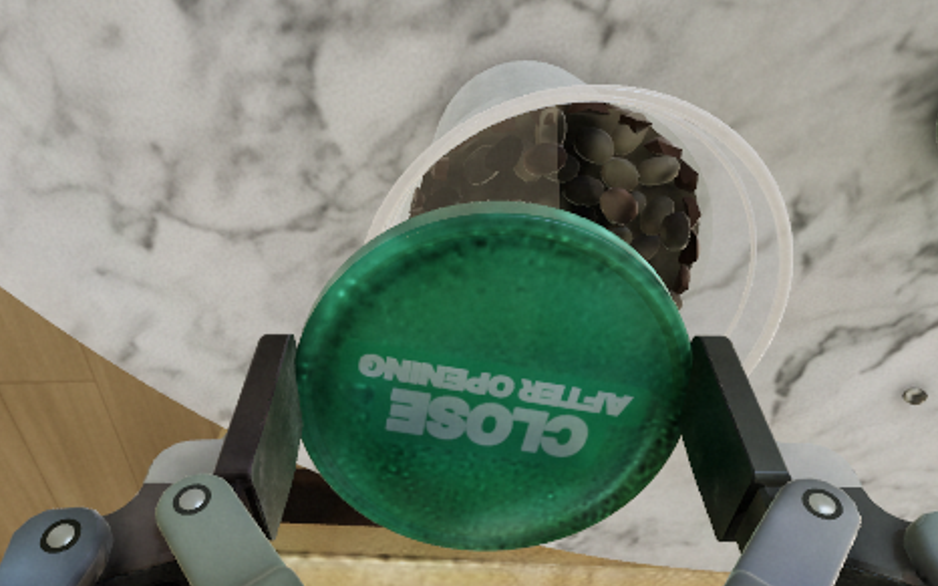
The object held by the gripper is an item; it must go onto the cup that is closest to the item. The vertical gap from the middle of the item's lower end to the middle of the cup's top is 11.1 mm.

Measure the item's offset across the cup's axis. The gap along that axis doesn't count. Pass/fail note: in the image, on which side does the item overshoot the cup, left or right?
Left
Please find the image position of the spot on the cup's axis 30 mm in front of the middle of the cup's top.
(594, 395)
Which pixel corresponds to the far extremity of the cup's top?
(592, 469)
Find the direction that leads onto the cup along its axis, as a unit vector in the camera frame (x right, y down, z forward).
[0.00, -0.59, 0.81]
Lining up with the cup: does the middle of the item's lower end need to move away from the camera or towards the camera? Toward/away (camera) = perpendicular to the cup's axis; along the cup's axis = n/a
Towards
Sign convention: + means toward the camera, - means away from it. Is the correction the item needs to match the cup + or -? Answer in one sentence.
The correction is +.
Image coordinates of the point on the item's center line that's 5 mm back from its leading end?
(490, 404)
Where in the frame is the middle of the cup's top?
(570, 315)
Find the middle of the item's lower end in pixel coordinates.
(489, 391)
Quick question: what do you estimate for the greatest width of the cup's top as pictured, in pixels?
446
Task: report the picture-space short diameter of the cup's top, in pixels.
375
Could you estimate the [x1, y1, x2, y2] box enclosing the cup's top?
[355, 85, 795, 471]
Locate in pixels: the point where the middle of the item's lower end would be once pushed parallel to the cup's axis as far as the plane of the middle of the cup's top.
(486, 364)
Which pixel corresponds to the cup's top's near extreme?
(539, 91)
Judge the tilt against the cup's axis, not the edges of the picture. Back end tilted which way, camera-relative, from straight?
Toward the camera.
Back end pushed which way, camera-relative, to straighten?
Away from the camera.
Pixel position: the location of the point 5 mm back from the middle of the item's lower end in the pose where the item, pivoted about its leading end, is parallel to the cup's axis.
(490, 405)
